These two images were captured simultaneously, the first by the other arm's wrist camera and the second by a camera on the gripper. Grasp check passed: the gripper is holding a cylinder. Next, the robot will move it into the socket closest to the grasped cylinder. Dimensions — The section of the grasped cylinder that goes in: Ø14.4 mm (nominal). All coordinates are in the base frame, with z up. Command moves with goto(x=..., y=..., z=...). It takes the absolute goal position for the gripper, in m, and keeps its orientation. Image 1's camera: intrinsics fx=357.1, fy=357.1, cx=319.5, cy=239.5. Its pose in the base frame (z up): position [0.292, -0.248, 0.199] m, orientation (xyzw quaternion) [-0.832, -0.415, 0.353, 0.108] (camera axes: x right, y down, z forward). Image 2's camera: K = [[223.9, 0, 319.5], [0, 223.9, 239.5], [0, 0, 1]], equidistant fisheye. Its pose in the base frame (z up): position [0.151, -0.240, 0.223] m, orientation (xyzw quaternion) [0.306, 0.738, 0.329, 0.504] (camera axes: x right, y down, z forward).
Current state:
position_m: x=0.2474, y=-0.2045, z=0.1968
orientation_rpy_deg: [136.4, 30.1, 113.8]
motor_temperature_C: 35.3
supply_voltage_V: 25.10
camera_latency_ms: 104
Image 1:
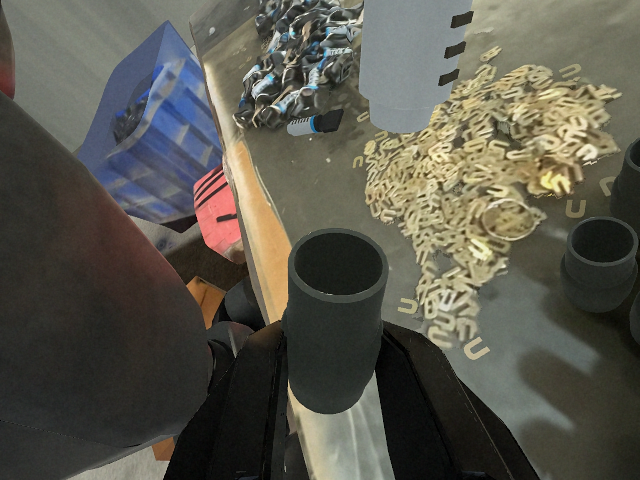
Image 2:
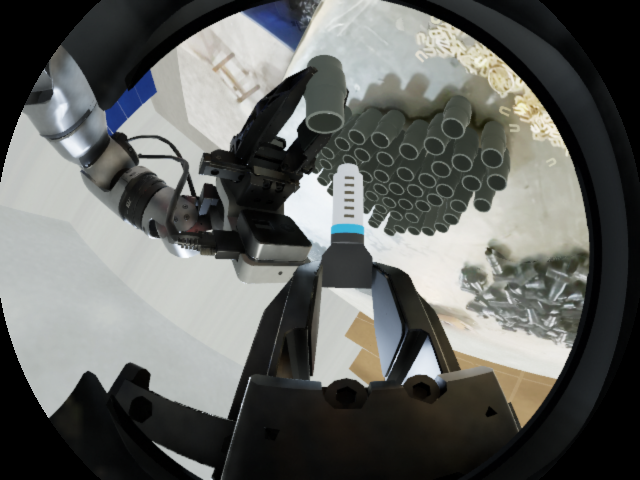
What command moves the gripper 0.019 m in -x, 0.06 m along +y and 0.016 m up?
goto(x=0.2284, y=-0.1445, z=0.2128)
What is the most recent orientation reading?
[136.4, 30.1, 113.8]
